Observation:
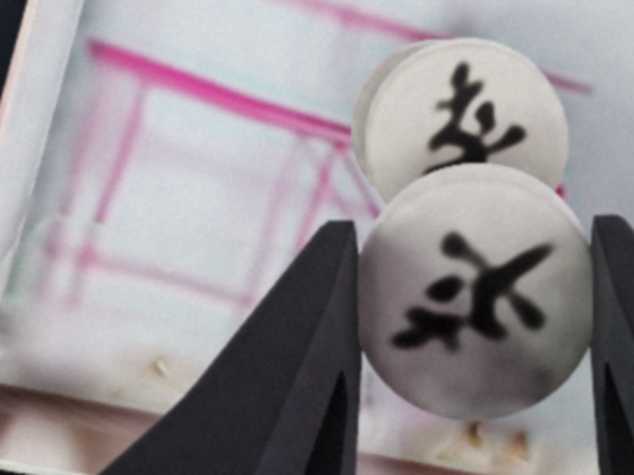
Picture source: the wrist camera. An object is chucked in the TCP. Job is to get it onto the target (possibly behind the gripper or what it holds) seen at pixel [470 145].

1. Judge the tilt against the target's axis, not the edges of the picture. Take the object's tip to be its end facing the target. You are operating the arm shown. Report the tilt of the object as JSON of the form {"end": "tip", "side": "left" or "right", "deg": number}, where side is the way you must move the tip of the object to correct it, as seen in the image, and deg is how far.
{"end": "tip", "side": "left", "deg": 6.7}
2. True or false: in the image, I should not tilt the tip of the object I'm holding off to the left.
False
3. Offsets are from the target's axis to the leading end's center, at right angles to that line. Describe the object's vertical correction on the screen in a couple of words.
Move it up
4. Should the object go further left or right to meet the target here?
right
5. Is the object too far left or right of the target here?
left
